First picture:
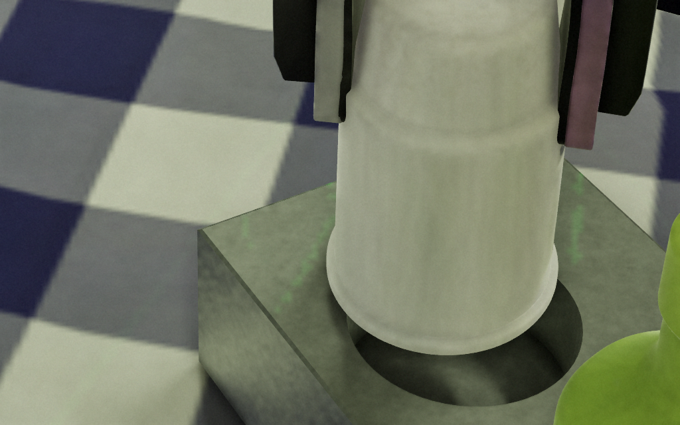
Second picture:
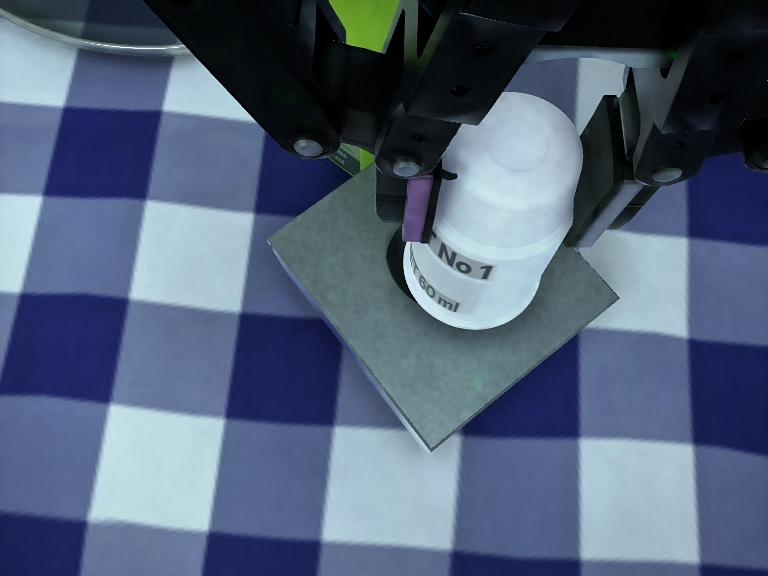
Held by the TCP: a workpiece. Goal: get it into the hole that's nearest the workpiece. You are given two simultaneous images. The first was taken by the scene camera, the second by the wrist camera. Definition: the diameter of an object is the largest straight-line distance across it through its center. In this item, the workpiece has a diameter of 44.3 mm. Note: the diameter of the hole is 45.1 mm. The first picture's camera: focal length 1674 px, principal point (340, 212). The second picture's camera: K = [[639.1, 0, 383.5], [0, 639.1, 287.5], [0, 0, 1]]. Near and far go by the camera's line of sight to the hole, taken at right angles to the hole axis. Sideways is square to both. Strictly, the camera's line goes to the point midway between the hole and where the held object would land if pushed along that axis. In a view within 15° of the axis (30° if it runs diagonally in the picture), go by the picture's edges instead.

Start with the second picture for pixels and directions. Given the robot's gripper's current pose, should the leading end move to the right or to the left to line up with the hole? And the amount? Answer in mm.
7.8 mm left
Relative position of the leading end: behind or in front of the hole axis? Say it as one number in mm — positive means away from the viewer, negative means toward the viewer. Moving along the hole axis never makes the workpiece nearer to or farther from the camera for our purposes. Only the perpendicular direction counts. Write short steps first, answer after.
The second picture: leading end at (471, 264), hole at (452, 247)
The first picture: leading end at (441, 265), hole at (464, 318)
Let g be the gap along the axis, d the offset away from the second picture's camera, and s the offset to the right in the second picture
s ≈ 7.8 mm
In the second picture it looks -3.4 mm out along the axis: 0.32 g + 0.95 d - 0.05 s = -3.4
In the first picture it looks 9.5 mm out along the axis: 0.72 g - 0.66 d + 0.22 s = 9.5
Solving: g = 6.0 mm, d = -5.2 mm
Answer: -5.2
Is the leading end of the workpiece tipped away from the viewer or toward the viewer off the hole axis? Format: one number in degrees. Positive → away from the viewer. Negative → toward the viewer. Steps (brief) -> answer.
If it were straight, the workpiece would be seen about 18° from end-on
It's seen about 24° from end-on
Its top leans 24 - 18 = 6° away from the viewer, so its leading end points toward the viewer
Answer: -6
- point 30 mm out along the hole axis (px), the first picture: (480, 199)
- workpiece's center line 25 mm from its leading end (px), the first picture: (448, 174)
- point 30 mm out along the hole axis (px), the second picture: (461, 215)
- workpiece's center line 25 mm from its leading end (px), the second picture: (484, 230)
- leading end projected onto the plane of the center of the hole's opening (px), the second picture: (469, 269)
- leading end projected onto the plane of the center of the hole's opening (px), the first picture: (438, 288)
